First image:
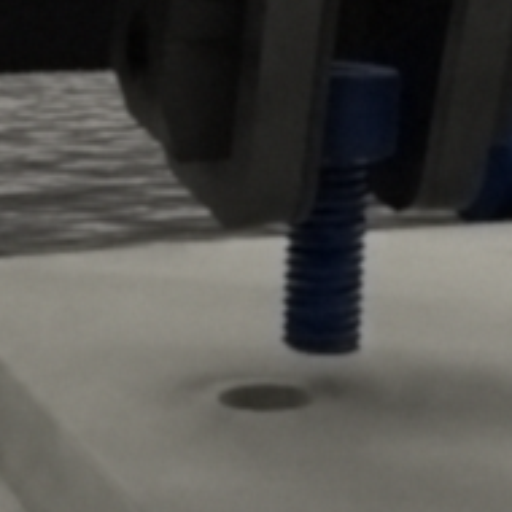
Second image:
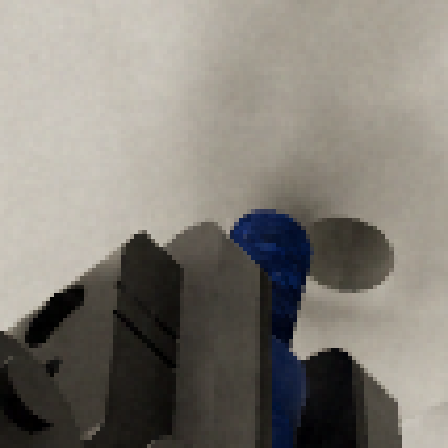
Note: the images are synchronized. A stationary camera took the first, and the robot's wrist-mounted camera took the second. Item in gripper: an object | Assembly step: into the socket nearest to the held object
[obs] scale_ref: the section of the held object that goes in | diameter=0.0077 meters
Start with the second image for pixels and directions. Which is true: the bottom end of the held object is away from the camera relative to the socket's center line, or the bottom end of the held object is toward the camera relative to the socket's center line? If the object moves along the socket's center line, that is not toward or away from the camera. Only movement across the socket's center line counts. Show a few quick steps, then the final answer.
The second image: leading end at (271, 242), socket at (345, 256)
The first image: leading end at (321, 345), socket at (266, 395)
Let g be the gap along the axis, d the offset away from the second image's camera, and s the offset to the right in the second image
s ≈ -7.0 mm
In the second image it looks 0.3 mm out along the axis: 0.65 g + 0.76 d + 0.02 s = 0.3
In the first image it looks 4.8 mm out along the axis: 0.96 g + 0.12 d - 0.25 s = 4.8
Solving: g = 3.5 mm, d = -2.4 mm
Final answer: toward
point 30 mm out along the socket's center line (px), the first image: (271, 70)
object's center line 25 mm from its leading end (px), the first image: (333, 84)
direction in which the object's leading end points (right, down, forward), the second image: [0.10, -0.63, 0.77]
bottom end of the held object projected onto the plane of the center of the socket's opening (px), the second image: (277, 219)
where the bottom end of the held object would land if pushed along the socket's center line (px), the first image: (320, 380)
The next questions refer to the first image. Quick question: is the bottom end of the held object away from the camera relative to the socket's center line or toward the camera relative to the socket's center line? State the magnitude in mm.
away, 5.3 mm
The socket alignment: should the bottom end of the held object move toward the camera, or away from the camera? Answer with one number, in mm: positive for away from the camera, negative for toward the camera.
-5.3
